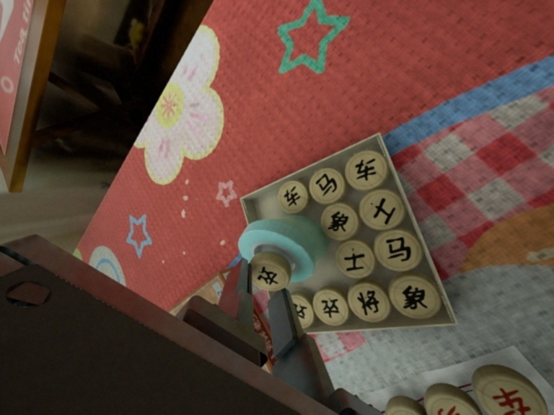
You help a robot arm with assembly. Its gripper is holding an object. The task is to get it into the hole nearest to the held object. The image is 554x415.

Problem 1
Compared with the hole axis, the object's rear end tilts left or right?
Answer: Right
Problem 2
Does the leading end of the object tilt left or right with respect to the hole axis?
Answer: Left
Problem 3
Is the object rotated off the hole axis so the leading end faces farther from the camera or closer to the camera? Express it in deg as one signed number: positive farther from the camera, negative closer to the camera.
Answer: 14
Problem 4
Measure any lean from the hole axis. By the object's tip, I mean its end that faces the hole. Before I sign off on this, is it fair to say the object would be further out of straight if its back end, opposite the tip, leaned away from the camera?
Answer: No
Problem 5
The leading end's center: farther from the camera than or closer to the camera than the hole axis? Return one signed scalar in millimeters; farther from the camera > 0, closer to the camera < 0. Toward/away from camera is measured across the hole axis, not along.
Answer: -0.3
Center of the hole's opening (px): (274, 259)
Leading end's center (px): (271, 264)
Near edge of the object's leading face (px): (276, 250)
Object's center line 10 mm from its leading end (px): (268, 276)
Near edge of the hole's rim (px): (279, 247)
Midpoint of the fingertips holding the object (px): (259, 283)
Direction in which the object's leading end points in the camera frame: [0.17, -0.50, 0.85]
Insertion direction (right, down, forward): [0.34, -0.64, 0.69]
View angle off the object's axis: 46°
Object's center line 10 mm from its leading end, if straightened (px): (265, 277)
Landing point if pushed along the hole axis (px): (274, 258)
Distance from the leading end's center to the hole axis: 0.3 mm
